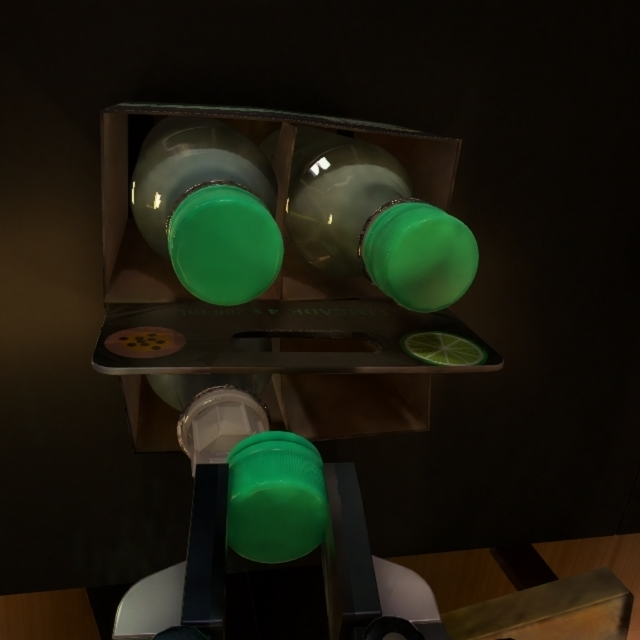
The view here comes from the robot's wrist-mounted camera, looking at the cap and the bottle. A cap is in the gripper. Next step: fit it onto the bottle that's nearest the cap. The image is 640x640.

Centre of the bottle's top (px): (231, 462)
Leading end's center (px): (273, 470)
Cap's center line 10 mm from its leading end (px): (275, 499)
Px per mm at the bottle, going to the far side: 3.2
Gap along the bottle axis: 9.1 mm
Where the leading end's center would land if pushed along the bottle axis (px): (267, 450)
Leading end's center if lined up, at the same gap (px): (235, 483)

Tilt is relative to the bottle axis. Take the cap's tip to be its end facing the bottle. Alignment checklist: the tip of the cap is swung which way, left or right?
right

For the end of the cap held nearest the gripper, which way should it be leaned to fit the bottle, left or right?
right

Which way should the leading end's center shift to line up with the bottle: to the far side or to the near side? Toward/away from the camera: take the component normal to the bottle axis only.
Far side

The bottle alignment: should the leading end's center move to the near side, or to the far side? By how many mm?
0.6 mm to the far side

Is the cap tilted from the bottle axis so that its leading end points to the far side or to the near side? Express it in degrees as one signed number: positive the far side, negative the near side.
-4

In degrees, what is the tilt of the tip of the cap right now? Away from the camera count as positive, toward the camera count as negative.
-4°
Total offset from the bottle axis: 9.8 mm
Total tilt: 9°
